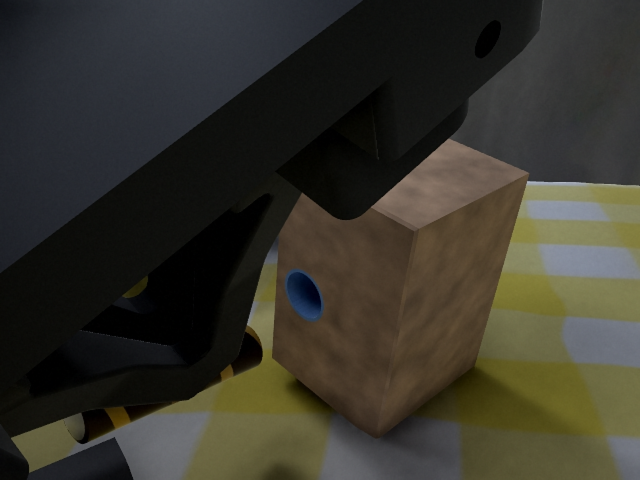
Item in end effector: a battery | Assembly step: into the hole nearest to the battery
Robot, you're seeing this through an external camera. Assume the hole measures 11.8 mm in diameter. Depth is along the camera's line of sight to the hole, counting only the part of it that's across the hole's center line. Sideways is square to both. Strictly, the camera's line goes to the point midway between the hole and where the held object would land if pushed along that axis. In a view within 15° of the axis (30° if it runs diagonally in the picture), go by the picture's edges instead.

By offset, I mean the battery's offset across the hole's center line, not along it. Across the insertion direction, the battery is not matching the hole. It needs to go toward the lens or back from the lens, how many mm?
Toward the lens, 7.0 mm.

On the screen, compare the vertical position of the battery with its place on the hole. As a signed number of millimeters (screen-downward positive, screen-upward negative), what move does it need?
-4.4 mm

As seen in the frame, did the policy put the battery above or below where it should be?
Below

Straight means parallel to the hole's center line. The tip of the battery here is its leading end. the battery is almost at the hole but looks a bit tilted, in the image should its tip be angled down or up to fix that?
its tip should be angled up.

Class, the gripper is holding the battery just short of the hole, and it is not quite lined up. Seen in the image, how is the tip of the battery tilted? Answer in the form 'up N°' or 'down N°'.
down 5°

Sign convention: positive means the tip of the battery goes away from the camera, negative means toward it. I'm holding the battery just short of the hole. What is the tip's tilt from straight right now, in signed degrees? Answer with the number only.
8
